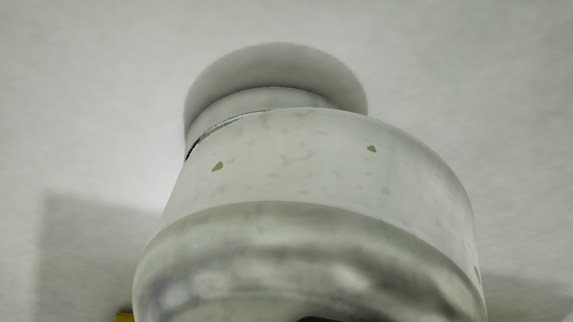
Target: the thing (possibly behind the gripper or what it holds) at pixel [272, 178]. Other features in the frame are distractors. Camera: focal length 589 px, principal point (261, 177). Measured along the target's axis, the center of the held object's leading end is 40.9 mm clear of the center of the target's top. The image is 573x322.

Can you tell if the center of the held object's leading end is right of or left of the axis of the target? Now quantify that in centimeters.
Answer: right, 1.38 cm
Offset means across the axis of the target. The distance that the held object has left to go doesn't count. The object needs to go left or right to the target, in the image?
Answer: Left
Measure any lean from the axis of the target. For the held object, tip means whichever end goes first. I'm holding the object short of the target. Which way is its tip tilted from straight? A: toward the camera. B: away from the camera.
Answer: B
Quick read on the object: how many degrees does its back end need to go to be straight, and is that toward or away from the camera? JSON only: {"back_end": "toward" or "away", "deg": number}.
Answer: {"back_end": "away", "deg": 6}
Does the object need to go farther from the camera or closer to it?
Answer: Farther from the camera, by 31.1 mm.
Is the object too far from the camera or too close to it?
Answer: Too close to the camera, by 31.1 mm.
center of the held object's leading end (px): (319, 217)
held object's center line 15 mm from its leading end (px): (312, 261)
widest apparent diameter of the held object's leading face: 289 px
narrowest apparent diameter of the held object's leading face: 192 px
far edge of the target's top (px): (277, 229)
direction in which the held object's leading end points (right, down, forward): [0.19, -0.69, 0.70]
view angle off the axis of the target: 50°
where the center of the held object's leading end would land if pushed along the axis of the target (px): (310, 112)
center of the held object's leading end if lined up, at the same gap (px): (275, 278)
